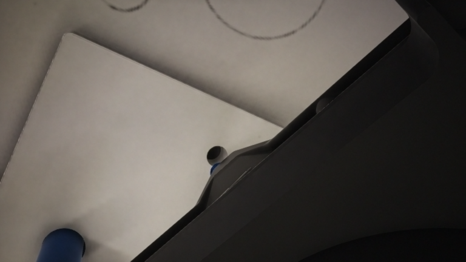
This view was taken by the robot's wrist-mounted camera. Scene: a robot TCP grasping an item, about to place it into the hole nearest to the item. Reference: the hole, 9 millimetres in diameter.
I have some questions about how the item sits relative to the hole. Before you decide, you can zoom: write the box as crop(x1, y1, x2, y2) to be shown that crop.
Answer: crop(170, 120, 270, 220)
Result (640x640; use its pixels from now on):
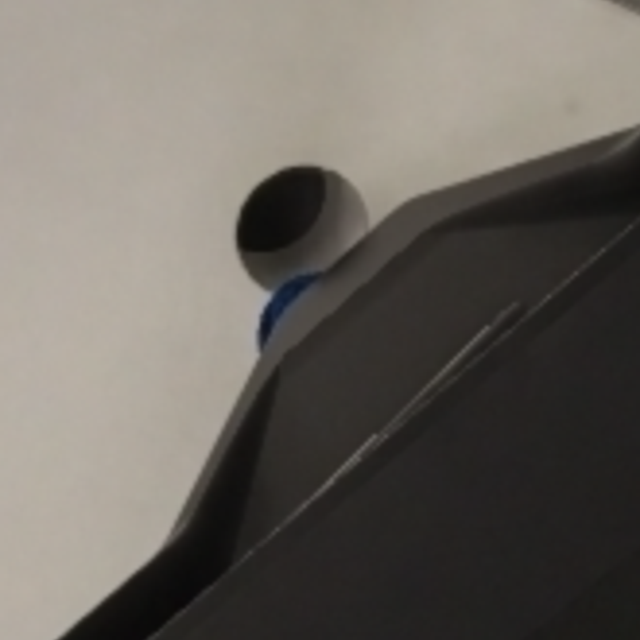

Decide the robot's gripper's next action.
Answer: Tilt the item's rear end 5° left and 9° down in the image, pivoting on its leading end. Shift the item 0.7 mm right and 5.2 mm up in the image. Then guide it straight in.
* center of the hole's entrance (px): (304, 232)
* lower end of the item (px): (315, 335)
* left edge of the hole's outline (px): (237, 236)
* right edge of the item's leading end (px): (375, 330)
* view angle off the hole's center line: 17°
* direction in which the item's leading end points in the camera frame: [-0.31, -0.01, 0.95]
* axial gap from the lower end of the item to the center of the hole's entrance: 6.8 mm
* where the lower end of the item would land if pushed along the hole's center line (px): (293, 309)
